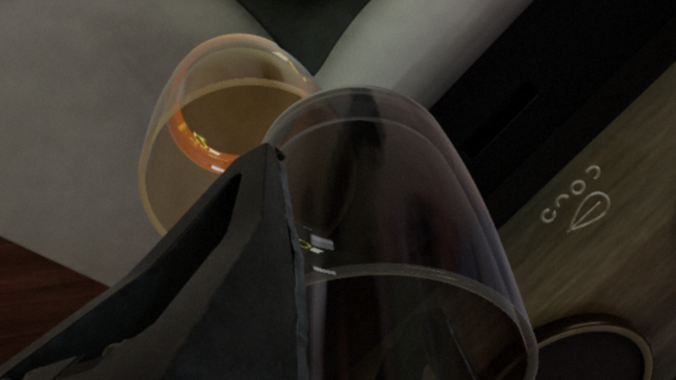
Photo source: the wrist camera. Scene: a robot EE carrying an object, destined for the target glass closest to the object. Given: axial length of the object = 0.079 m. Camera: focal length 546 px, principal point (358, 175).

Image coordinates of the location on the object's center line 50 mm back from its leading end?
(363, 283)
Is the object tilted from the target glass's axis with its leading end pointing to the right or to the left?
Right
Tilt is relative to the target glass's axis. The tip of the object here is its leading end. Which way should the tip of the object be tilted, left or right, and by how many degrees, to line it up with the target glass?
Left, 12 degrees
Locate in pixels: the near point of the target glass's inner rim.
(218, 89)
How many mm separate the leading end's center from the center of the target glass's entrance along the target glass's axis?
8.9 mm
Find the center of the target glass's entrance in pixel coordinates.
(252, 183)
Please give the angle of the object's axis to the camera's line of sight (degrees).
36°
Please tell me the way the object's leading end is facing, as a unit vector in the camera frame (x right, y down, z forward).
[-0.05, -0.59, 0.80]
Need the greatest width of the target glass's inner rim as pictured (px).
207 px
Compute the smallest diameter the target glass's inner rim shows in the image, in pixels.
179 px
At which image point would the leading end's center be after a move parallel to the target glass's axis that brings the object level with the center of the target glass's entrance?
(348, 156)
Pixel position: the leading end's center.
(354, 168)
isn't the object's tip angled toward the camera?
yes
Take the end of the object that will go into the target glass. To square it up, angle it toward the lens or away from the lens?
Away from the lens
